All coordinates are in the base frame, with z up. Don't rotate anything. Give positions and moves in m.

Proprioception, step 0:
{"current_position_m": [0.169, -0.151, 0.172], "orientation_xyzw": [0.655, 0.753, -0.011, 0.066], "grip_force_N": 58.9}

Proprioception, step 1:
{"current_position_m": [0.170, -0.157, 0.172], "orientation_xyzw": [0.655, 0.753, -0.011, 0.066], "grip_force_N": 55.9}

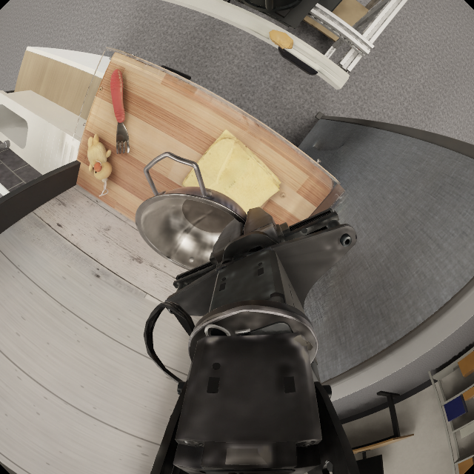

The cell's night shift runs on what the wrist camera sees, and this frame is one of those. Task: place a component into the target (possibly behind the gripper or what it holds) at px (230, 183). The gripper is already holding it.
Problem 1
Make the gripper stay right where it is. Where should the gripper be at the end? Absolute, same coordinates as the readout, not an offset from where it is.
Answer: [0.170, -0.157, 0.172]
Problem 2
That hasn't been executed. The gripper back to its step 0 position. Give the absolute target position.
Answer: [0.169, -0.151, 0.172]
